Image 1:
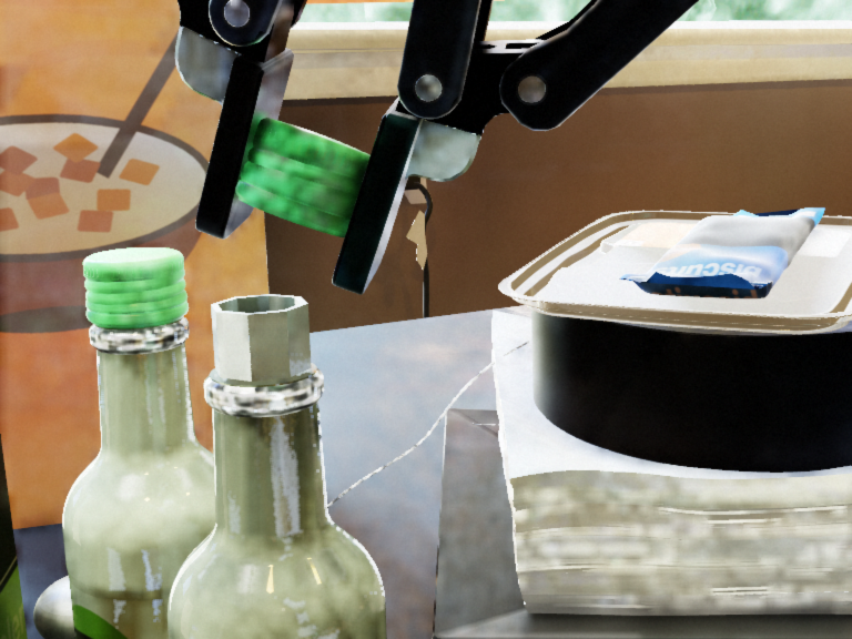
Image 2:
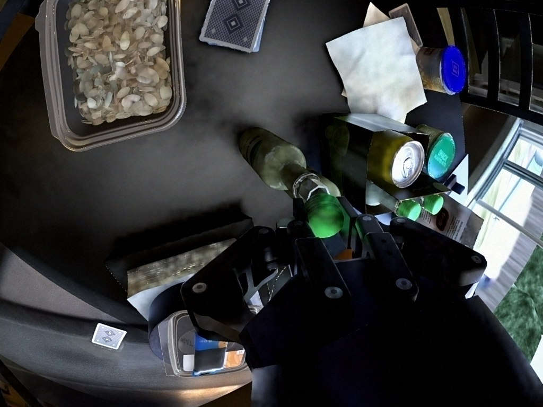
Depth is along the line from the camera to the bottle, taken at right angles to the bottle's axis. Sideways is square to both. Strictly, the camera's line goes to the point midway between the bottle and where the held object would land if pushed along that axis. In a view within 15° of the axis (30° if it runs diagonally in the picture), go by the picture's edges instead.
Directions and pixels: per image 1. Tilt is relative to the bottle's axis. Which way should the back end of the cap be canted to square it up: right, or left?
It should be canted left.
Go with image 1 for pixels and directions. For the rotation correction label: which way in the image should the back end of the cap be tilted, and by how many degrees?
Left, 22°
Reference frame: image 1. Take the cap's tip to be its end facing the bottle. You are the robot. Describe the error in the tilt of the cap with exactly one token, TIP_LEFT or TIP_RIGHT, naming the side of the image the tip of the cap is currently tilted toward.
TIP_LEFT
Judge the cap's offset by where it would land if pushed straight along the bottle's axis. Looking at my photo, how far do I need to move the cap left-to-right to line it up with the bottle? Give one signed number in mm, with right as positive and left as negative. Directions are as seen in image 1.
-7.9 mm
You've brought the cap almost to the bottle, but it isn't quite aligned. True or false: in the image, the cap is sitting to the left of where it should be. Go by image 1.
False
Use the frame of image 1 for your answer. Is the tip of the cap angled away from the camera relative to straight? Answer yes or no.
no
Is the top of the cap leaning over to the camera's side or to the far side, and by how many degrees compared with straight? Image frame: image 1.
To the far side, 3 degrees.
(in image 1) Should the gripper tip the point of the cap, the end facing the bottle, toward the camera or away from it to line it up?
Away from it
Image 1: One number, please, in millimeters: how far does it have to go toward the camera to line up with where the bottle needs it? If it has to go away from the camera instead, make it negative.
-6.5 mm
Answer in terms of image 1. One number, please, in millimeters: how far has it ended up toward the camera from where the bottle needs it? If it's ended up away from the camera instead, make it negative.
+6.5 mm
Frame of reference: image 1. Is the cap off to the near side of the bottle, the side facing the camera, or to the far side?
near
